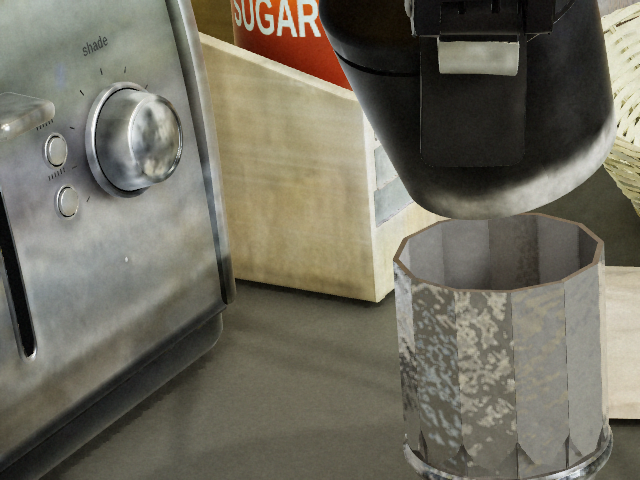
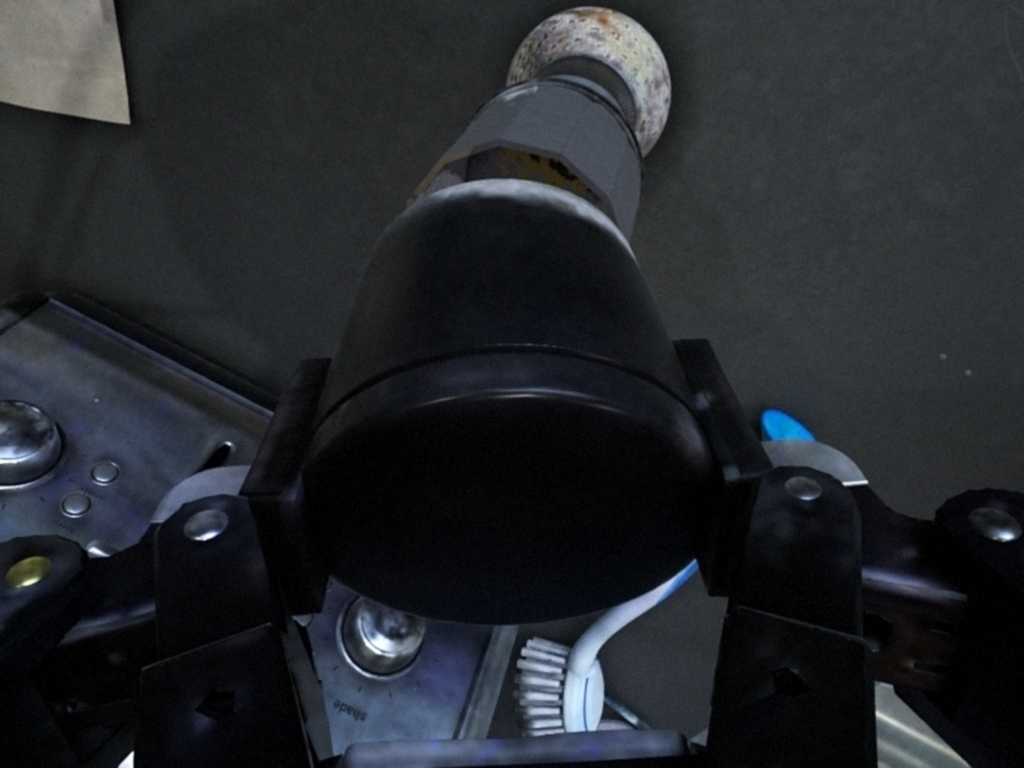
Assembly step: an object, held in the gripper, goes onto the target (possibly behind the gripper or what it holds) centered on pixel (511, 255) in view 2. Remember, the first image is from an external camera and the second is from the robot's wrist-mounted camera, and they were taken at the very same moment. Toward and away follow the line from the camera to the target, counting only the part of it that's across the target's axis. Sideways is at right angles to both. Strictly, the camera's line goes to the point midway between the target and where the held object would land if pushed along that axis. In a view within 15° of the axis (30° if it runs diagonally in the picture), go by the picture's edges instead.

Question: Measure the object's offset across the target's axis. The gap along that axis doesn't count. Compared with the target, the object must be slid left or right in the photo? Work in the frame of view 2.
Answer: Left
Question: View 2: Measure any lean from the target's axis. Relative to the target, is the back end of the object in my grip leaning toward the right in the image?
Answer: Yes
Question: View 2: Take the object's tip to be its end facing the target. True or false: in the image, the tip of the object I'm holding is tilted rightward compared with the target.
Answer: False
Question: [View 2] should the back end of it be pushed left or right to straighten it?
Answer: left
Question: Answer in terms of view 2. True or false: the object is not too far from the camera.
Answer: True
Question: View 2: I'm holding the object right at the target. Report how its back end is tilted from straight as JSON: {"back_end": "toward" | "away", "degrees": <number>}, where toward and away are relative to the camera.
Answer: {"back_end": "away", "degrees": 7.3}
